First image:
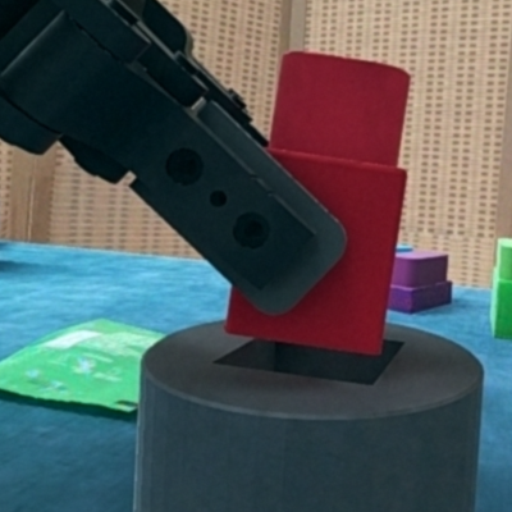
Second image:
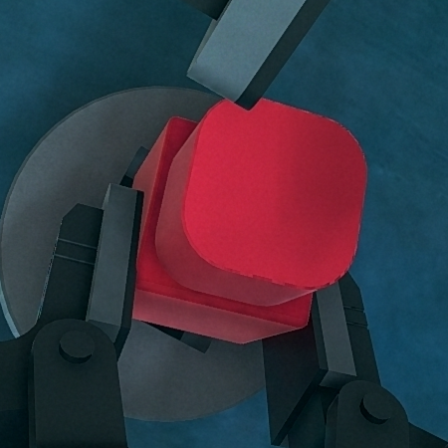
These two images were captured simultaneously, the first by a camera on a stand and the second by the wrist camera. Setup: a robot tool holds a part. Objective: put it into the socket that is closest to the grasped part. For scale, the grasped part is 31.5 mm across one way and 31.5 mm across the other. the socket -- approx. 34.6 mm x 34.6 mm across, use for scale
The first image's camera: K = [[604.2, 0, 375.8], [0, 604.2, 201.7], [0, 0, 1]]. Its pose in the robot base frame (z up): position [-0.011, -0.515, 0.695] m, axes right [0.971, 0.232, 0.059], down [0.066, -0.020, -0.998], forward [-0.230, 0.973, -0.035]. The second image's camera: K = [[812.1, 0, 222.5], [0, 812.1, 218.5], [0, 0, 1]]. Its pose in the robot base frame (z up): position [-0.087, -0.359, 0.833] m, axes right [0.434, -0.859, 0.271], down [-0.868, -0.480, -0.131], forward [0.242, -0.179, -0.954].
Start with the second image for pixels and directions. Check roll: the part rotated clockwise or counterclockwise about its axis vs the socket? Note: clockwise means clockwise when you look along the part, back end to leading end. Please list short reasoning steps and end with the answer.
Across its leading end, its midline runs from [119, 240] to [258, 275]
Matched to the socket, that would run from [125, 223] to [252, 291]
So it's rolled about 14° counterclockwise
Answer: counterclockwise
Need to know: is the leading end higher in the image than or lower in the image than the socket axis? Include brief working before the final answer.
Leading end at [190, 257], socket at [172, 249]
Gap along the axis ≈ 6.2 mm
Pushed straight in, it lands at [183, 260]
Its miss has a component of 10.8 px down in the image
Scale that way ≈ 4.45 px/mm
Offset = 10.8 / 4.45 = 2.4 mm
Answer: lower
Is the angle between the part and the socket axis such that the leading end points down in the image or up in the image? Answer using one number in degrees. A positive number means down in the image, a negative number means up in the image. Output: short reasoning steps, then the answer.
Leading end at [190, 257]
50 mm back along its center line: [262, 202]
If it were straight, that would be at [263, 231]
The difference has a component of 28.8 px up in the image
At about 6.25 px/mm, that's 28.8 / 6.25 = 4.6 mm
Its back end leans asin(4.6 / 50) = 5° that way, so its leading end points down in the image
Answer: +5
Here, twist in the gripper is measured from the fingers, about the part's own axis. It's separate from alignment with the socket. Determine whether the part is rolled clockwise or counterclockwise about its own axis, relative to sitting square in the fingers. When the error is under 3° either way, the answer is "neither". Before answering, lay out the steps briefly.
Across its leading end, its midline runs from [119, 240] to [258, 275]
Square in the fingers, that would run from [119, 241] to [258, 274]
So it's rolled about 1° clockwise
Answer: neither
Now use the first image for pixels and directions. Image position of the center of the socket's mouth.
[317, 351]
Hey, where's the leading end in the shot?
[309, 327]
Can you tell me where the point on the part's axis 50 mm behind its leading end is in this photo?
[342, 105]
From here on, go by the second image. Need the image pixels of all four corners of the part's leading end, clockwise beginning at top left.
[135, 171], [270, 208], [245, 345], [102, 312]
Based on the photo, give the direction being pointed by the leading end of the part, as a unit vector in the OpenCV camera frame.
[-0.27, 0.22, 0.94]
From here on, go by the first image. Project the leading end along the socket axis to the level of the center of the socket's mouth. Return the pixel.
[308, 354]
